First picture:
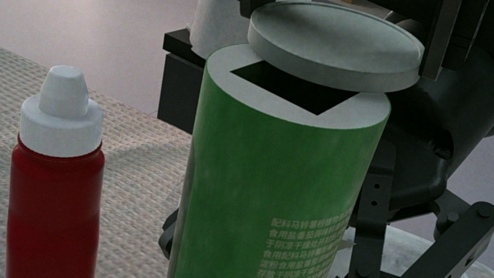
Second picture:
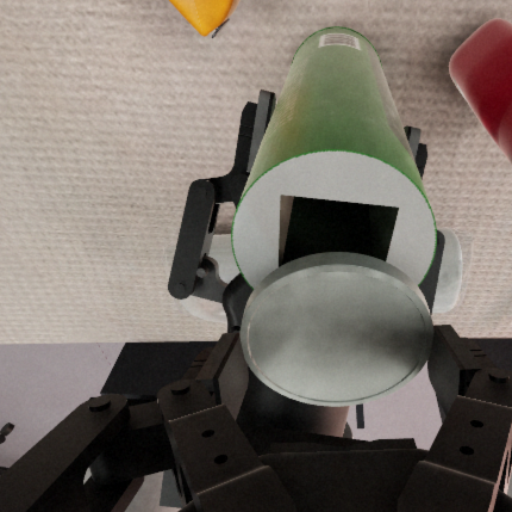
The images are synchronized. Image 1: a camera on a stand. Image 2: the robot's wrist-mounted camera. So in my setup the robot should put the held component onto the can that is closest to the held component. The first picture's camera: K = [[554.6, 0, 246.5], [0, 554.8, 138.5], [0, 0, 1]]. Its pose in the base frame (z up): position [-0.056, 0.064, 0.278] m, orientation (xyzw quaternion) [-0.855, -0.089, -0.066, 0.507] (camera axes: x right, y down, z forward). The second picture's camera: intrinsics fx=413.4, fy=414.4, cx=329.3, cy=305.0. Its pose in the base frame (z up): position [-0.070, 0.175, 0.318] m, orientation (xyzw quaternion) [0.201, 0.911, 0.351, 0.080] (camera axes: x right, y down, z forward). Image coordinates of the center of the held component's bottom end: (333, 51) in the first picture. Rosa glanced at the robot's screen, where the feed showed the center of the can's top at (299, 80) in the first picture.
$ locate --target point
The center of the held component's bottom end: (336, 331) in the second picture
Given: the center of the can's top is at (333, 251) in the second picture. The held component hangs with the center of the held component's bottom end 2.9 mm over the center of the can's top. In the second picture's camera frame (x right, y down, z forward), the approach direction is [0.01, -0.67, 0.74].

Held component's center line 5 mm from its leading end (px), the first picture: (336, 39)
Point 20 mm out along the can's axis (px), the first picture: (314, 25)
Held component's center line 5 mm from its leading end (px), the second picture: (336, 340)
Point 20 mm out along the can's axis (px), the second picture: (333, 291)
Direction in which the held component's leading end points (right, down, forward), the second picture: [0.00, -0.63, 0.78]
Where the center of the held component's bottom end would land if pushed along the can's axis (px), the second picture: (336, 325)
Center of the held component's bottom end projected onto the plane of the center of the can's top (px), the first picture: (331, 57)

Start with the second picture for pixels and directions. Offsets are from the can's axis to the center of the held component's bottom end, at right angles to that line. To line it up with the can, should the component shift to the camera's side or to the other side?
the camera's side

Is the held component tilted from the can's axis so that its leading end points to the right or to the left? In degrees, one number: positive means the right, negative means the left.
-1

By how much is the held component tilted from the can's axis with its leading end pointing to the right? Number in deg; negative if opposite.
-1

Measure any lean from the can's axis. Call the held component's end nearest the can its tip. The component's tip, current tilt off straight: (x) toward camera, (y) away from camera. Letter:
y

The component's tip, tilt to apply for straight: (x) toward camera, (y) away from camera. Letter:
x

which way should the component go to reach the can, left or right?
left

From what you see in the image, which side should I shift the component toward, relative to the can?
The left

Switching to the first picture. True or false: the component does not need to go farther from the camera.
True

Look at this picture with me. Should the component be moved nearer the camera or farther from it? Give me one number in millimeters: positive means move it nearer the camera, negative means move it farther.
+32.6 mm
